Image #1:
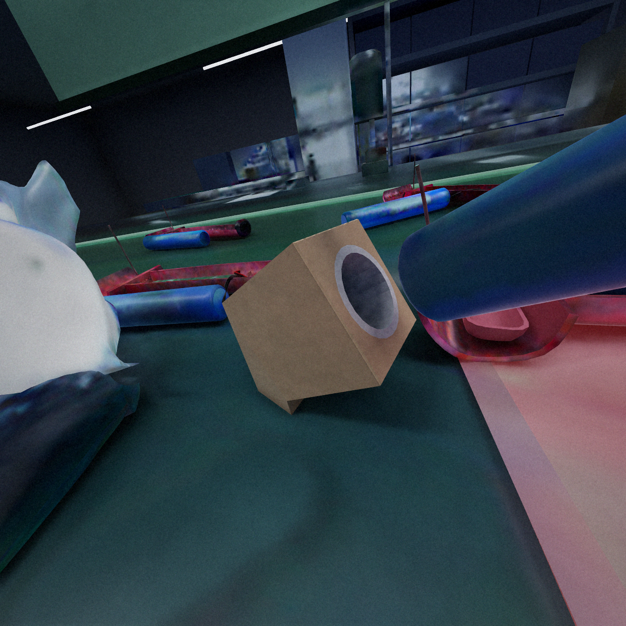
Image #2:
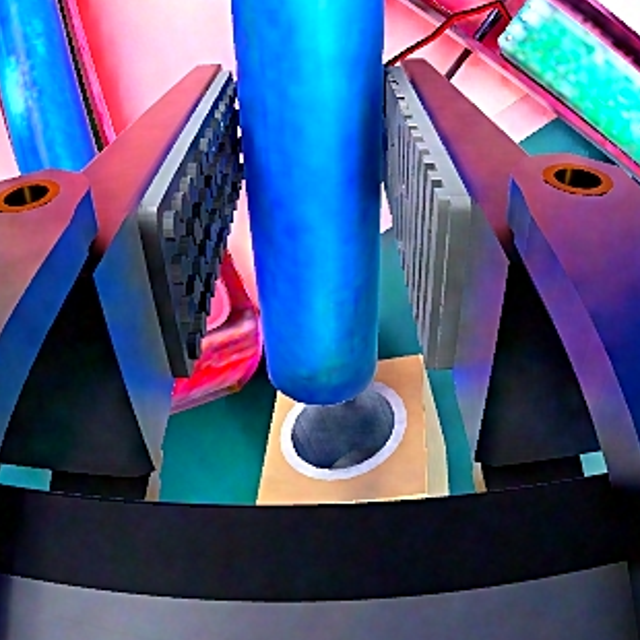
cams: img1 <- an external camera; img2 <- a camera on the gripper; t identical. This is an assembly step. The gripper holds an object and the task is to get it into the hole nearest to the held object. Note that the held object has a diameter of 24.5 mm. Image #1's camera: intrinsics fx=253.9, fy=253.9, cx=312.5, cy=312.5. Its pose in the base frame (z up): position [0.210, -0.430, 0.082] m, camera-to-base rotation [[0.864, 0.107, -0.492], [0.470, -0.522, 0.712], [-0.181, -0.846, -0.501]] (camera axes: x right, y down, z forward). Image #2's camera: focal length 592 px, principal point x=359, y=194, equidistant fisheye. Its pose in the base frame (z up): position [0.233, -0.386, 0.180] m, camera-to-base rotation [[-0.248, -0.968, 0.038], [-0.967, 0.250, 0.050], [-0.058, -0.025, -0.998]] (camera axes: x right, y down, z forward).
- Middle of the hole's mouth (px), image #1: x=369, y=289
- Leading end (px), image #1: x=425, y=278
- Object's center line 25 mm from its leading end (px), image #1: x=541, y=236
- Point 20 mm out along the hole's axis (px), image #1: x=432, y=259
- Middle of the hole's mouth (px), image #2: x=342, y=426
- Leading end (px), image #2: x=322, y=370
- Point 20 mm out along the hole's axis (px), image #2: x=317, y=370
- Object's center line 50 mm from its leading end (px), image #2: x=313, y=171
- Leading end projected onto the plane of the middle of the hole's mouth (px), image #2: x=341, y=414
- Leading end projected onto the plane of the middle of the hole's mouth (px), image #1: x=376, y=299
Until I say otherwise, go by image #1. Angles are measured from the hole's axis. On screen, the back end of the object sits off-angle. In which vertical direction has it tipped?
Down
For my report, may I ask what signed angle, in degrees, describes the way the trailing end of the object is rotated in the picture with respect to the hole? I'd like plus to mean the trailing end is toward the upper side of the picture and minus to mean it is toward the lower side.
-3°
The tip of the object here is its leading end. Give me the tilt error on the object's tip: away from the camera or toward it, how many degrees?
Away from the camera, 14°
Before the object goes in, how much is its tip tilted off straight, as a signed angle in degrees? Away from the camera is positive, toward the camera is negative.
+14°
